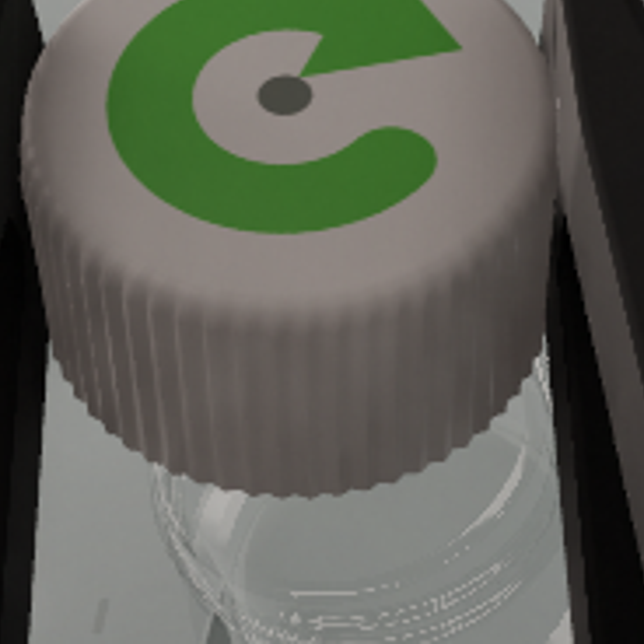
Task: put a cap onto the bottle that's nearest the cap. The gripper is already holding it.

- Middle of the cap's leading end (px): (294, 281)
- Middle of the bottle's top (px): (341, 417)
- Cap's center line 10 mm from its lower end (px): (289, 176)
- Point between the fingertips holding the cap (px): (286, 4)
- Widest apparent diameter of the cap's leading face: 507 px
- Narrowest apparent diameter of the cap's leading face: 400 px
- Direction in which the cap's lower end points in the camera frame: [0.08, 0.69, 0.72]
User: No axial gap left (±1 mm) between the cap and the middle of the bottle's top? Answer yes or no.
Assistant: No
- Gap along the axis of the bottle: 14 mm
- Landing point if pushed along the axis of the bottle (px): (350, 411)
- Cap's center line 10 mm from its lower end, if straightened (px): (249, 178)
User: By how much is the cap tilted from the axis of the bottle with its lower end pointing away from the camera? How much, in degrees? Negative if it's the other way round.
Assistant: +5
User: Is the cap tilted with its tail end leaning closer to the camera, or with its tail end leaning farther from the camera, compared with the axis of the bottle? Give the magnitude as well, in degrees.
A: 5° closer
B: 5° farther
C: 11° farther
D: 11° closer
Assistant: A
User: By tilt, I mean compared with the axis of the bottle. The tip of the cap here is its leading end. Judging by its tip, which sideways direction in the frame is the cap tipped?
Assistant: Left
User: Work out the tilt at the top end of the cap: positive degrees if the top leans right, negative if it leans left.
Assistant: +13°
